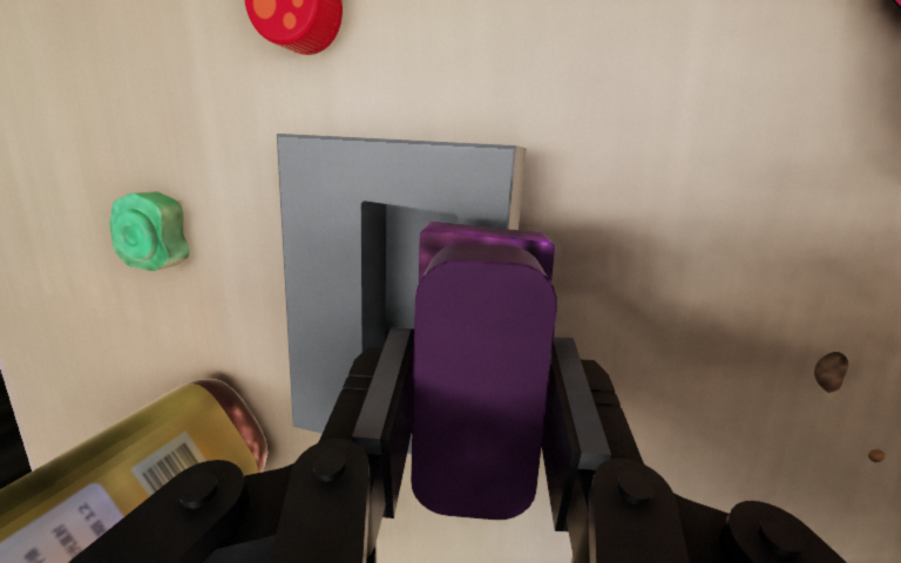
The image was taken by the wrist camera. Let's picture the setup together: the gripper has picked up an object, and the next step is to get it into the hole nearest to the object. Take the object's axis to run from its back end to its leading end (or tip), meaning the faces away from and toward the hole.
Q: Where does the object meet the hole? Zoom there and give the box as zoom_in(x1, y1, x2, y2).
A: zoom_in(250, 63, 750, 563)
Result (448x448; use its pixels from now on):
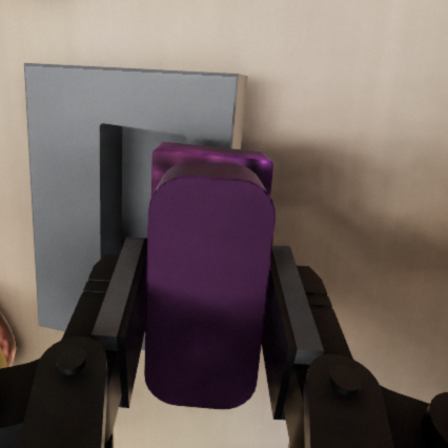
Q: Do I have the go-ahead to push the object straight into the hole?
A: No. Swing the object's back end 11° left, pivoting on its leading end. Move the object 28 mm left and 3 mm up in the image. Then slide it straight in.
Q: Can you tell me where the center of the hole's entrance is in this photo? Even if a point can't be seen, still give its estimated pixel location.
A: [139, 216]
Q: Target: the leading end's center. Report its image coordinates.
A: [205, 246]
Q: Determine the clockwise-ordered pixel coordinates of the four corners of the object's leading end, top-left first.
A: [159, 141], [266, 147], [246, 339], [153, 331]
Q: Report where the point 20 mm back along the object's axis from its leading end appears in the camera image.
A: [205, 274]
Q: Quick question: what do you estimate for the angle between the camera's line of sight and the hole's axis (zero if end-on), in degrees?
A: 28°
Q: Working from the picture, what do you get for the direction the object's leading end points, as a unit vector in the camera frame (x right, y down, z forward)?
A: [0.07, -0.26, 0.96]
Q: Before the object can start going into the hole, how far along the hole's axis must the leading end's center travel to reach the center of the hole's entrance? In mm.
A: 16 mm
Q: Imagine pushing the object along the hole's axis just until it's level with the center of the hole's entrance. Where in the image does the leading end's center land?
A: [214, 229]
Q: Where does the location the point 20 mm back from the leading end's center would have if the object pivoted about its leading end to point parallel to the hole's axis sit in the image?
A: [190, 274]
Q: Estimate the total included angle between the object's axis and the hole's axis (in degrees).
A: 11°
